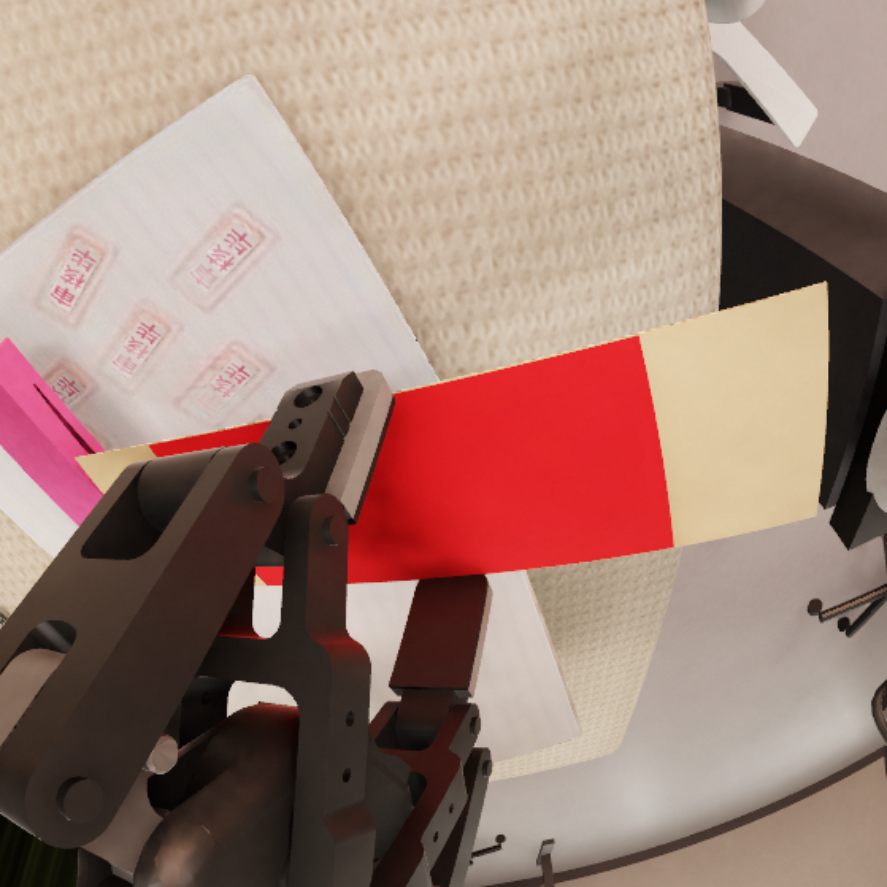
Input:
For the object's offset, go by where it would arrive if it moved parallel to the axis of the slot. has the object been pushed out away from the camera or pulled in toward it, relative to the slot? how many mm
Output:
pushed out away from the camera, 6.5 mm
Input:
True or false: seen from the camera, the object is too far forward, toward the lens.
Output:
False
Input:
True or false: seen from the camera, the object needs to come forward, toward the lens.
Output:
True
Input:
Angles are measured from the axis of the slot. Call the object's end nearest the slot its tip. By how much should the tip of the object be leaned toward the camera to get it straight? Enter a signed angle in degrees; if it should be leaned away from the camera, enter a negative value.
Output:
-6°
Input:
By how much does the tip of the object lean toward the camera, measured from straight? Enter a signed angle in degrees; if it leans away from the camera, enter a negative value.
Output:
6°
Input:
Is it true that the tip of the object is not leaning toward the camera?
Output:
No
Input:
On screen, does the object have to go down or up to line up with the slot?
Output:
Up
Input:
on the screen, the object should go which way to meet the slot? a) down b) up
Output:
b
